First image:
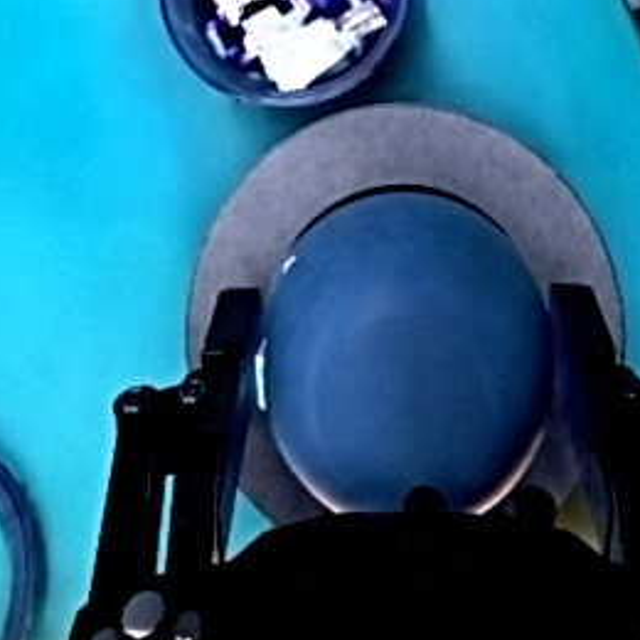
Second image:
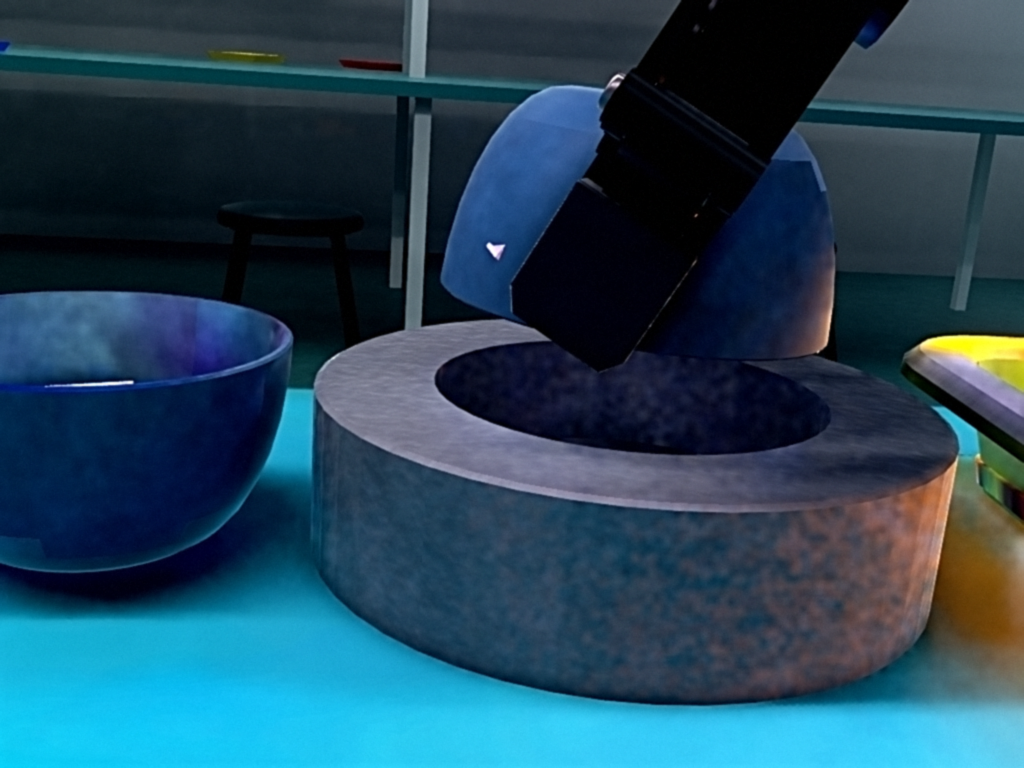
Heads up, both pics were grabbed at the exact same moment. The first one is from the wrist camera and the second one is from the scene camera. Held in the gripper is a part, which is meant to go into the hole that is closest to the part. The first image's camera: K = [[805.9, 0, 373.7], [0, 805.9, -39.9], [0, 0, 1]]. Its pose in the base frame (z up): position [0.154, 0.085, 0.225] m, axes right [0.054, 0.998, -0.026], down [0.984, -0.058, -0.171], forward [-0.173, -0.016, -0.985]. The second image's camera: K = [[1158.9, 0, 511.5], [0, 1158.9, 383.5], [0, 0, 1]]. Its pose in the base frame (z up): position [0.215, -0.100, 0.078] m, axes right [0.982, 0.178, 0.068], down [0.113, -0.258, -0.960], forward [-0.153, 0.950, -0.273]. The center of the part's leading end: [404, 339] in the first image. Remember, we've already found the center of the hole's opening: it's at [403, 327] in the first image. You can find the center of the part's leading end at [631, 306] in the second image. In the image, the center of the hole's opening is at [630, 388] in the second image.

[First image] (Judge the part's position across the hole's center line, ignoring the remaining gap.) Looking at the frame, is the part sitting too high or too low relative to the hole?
Too high

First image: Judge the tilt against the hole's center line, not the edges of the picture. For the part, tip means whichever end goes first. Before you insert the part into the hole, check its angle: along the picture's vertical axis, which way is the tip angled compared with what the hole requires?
Up

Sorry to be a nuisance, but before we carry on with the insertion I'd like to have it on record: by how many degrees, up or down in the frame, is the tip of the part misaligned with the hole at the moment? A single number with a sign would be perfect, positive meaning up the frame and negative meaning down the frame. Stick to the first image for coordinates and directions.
+4°

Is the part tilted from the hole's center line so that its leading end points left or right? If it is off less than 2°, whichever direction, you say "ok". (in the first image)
ok
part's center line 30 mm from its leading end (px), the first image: [409, 401]
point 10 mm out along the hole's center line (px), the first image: [404, 339]
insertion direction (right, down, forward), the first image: [0.03, 0.17, 0.98]
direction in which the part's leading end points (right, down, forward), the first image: [0.01, 0.10, 0.99]
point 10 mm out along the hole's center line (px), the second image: [636, 329]
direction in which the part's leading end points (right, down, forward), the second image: [-0.14, 0.95, 0.27]
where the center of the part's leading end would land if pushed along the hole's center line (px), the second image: [623, 387]
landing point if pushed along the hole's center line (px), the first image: [403, 322]
